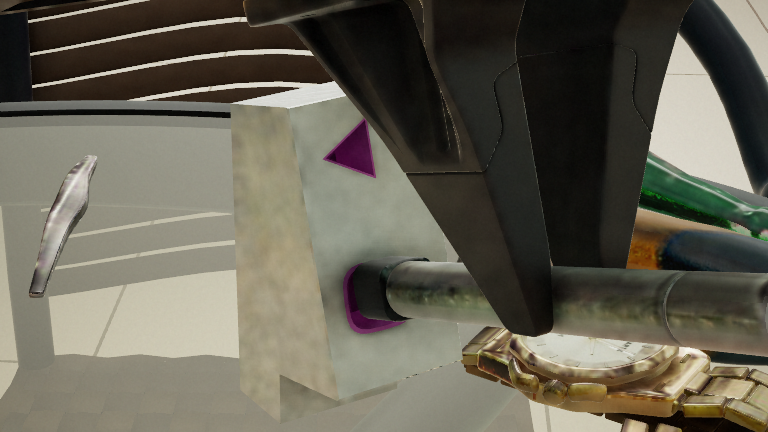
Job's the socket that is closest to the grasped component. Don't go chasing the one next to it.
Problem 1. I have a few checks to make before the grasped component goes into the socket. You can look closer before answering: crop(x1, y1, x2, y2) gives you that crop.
crop(260, 140, 490, 370)
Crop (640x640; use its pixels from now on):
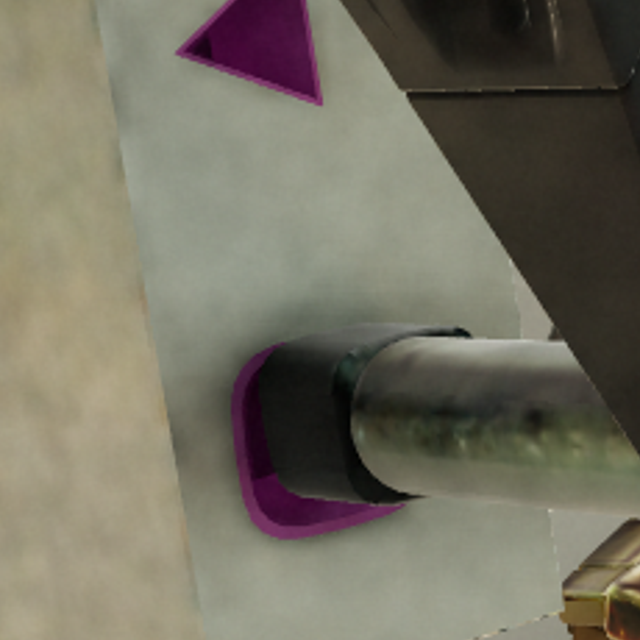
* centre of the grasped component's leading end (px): (334, 409)
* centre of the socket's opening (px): (330, 431)
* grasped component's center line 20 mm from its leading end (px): (453, 417)
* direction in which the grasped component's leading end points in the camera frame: [-0.47, 0.01, 0.88]
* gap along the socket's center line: 0.9 mm
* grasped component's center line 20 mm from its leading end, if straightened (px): (455, 444)
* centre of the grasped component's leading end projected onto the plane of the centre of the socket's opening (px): (330, 407)
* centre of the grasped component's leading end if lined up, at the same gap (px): (335, 432)

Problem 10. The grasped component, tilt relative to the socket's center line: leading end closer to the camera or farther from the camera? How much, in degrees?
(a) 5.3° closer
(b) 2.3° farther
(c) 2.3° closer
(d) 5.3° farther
b

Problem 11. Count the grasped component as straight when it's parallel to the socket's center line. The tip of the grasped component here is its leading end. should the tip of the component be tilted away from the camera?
no

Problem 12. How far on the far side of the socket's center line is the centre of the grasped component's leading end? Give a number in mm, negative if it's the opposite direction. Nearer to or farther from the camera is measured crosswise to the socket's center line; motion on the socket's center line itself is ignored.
-0.7

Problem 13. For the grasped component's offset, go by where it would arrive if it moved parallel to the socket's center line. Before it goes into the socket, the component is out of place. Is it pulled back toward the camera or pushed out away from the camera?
Pulled back

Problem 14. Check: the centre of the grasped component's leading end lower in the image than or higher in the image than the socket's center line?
higher

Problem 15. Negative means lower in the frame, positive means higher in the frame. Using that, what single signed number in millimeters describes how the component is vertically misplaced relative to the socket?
+1.9 mm

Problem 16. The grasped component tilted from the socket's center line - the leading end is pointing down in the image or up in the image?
down

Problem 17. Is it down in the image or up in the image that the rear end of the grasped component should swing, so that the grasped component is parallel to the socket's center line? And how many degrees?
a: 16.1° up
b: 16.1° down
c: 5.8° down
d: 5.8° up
c
